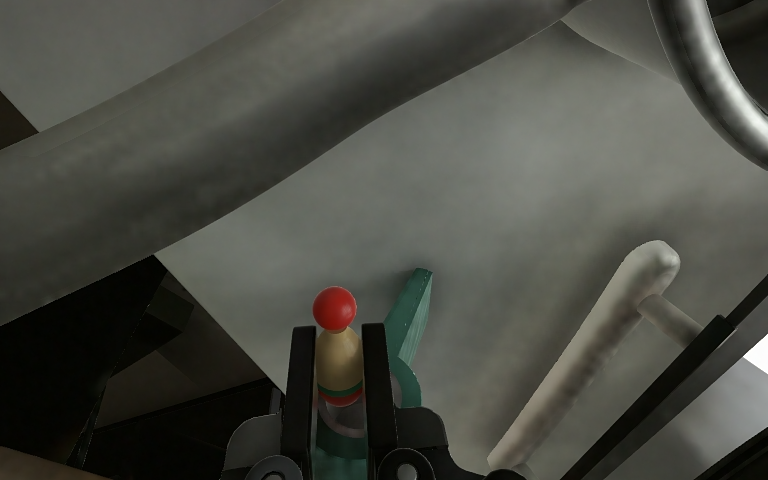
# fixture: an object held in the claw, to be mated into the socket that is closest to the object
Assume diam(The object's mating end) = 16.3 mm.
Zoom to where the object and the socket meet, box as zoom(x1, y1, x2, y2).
zoom(210, 240, 450, 480)
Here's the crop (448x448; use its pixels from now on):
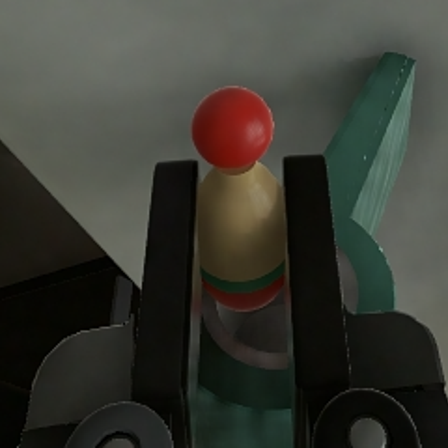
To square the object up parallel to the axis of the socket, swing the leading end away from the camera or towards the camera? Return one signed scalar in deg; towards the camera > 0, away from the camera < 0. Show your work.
If it were straight, the object would be seen about 33° from end-on
It's seen about 35° from end-on
Its back end leans 35 - 33 = 2° away from the camera, so its leading end points towards the camera
=> -2
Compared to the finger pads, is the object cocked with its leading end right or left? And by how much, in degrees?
right, 3°
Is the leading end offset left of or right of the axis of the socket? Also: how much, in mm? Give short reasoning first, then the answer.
Leading end at (246,280), socket at (279,290)
Gap along the axis ≈ 4.8 mm
Pushed straight in, it lands at (248,296)
Its miss has a component of 31.9 px left
Scale that way ≈ 5.81 px/mm
Offset = 31.9 / 5.81 = 5.5 mm
=> left, 5.5 mm
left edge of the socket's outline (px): (215,298)
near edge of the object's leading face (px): (248,315)
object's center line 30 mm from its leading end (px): (234,153)
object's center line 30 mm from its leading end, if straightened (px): (234,159)
